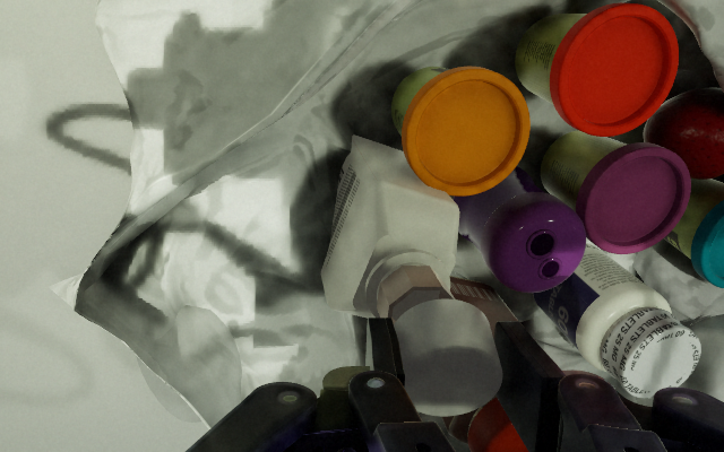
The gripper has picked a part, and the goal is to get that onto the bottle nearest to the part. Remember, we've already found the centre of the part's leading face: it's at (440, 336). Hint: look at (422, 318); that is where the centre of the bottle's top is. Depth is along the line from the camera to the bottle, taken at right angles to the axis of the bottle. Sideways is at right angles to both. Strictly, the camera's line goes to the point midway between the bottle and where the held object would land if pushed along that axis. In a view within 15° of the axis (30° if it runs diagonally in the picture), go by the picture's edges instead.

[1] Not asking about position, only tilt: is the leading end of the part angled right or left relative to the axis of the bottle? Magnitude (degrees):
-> 12 degrees right
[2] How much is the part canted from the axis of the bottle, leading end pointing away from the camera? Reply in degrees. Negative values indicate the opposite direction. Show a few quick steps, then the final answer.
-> Leading end at (440, 336)
10 mm back along its center line: (445, 361)
If it were straight, that would be at (450, 357)
The difference has a component of 2.4 px farther from the camera
At about 2.7 px/mm, that's 2.4 / 2.7 = 0.9 mm
Its back end leans asin(0.9 / 10) = 5° that way, so its leading end points closer to the camera
Final answer: -5
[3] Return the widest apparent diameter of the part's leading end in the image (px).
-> 100
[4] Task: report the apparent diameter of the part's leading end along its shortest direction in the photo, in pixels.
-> 71
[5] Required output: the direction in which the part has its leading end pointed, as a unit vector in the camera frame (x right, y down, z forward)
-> [-0.02, -0.56, 0.83]
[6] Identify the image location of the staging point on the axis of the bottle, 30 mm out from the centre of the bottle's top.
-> (452, 380)
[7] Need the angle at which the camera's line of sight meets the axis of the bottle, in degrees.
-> 37
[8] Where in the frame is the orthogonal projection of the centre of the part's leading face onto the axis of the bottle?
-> (432, 338)
